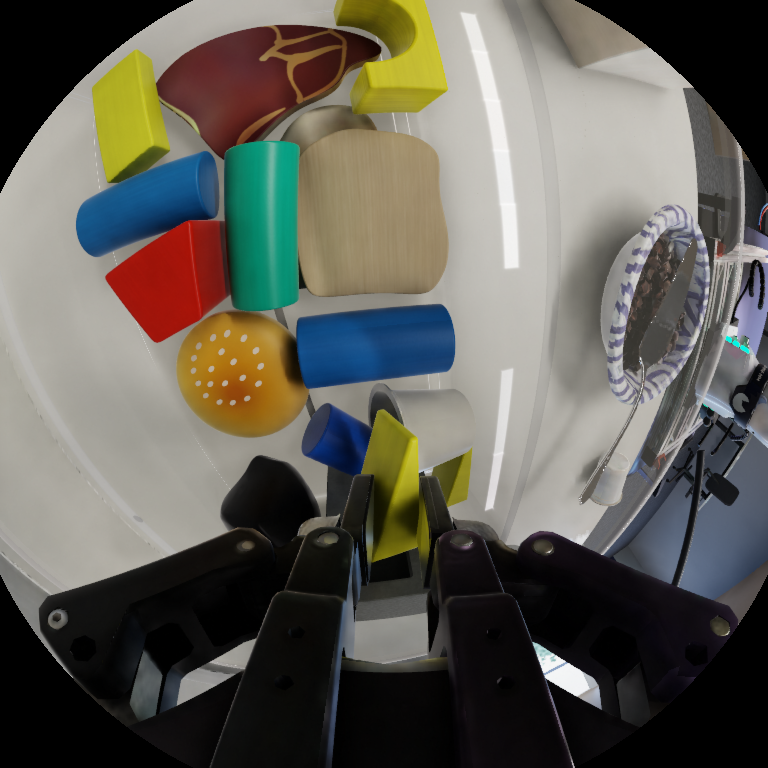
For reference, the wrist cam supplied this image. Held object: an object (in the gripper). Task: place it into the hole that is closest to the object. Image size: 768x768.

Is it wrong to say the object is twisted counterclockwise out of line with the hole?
No
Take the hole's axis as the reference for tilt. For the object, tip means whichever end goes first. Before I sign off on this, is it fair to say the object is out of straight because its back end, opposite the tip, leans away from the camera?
Yes
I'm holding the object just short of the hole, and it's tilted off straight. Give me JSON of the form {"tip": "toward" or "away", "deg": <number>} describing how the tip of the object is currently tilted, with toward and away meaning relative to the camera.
{"tip": "toward", "deg": 16.1}
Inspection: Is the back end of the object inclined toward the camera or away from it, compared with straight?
The back end is inclined 16.1° away from the camera.
